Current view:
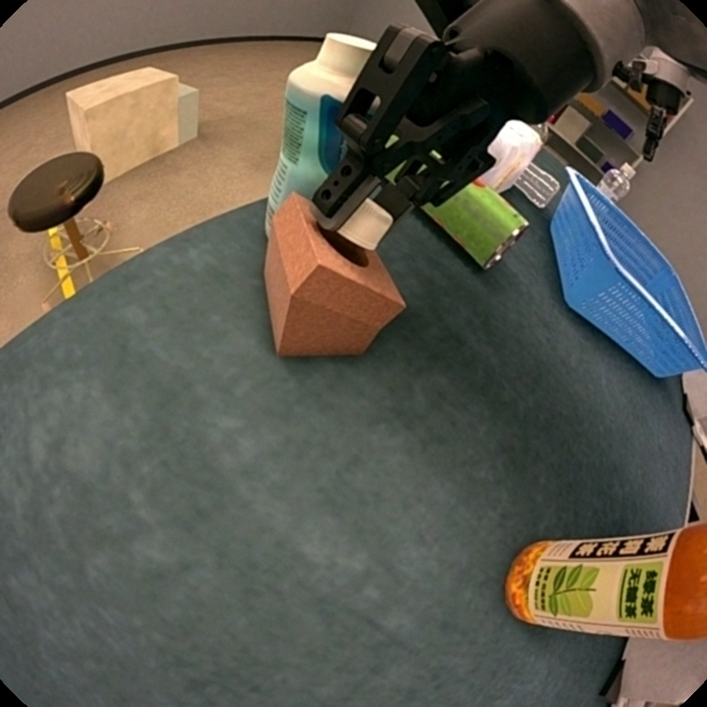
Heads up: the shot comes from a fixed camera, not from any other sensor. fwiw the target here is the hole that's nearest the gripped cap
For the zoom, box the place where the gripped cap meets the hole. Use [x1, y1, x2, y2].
[280, 190, 380, 290]
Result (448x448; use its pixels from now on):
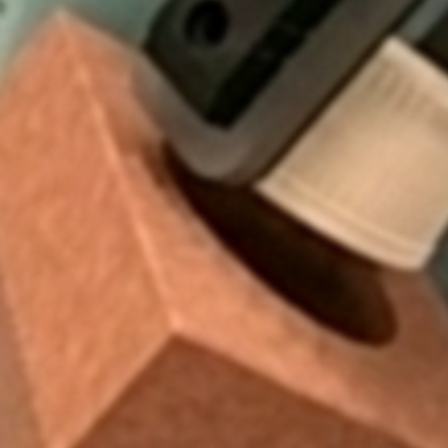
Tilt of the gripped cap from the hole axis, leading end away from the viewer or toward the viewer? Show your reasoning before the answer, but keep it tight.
If it were straight, the gripped cap would be seen about 74° from end-on
It's seen about 80° from end-on
Its back end leans 80 - 74 = 6° away from the viewer, so its leading end points toward the viewer
Answer: toward
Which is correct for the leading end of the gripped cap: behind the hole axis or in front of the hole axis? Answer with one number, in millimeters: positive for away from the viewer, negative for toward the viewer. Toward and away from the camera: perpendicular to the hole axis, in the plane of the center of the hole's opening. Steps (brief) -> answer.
Leading end at [296, 179], hole at [283, 234]
Gap along the axis ≈ 6.1 mm
Pushed straight in, it lands at [266, 211]
Its miss has a component of 5.5 px away from the viewer
Scale that way ≈ 2.24 px/mm
Offset = 5.5 / 2.24 = 2.5 mm
Answer: +2.5
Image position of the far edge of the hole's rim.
[311, 202]
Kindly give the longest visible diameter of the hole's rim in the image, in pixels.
308 px
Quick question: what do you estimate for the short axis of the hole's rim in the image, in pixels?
93 px
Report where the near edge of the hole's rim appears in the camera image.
[249, 273]
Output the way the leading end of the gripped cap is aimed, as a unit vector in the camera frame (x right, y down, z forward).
[-0.56, 0.69, 0.45]
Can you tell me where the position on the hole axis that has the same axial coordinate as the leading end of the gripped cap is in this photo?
[313, 202]
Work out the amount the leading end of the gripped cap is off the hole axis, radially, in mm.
4.5 mm
